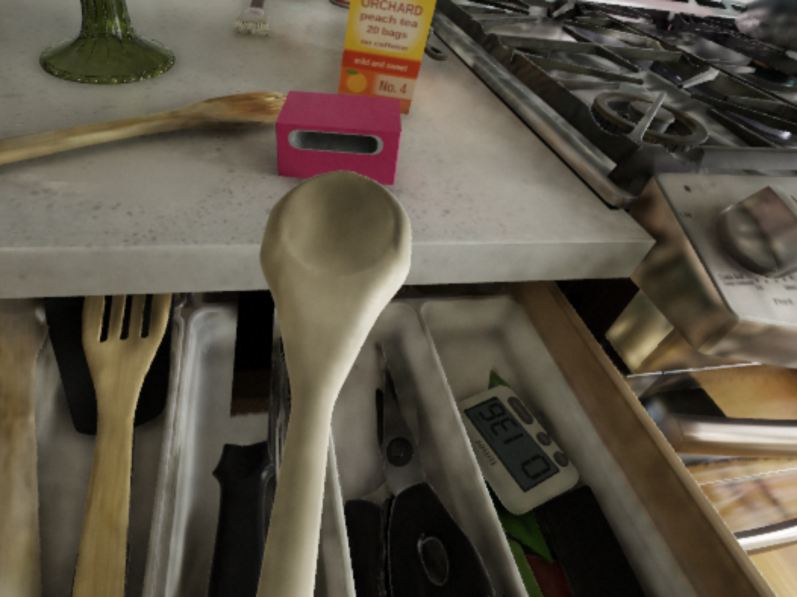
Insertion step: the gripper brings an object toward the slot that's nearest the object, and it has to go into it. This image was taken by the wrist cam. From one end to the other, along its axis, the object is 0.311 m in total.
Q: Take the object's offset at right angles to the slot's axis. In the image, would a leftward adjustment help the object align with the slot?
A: Yes
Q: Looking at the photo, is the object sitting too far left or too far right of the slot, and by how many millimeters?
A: Too far right, 8 mm
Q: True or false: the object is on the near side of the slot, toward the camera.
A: True
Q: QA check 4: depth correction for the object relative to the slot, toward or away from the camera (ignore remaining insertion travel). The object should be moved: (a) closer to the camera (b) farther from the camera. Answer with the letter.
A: b
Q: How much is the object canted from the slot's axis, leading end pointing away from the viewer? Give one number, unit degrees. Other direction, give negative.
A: -1
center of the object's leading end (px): (345, 175)
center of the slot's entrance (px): (335, 142)
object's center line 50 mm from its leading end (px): (335, 253)
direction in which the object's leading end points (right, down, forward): [0.08, -0.61, 0.79]
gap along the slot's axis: 91 mm
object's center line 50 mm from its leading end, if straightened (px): (335, 251)
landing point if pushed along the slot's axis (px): (356, 93)
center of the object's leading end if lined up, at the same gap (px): (318, 232)
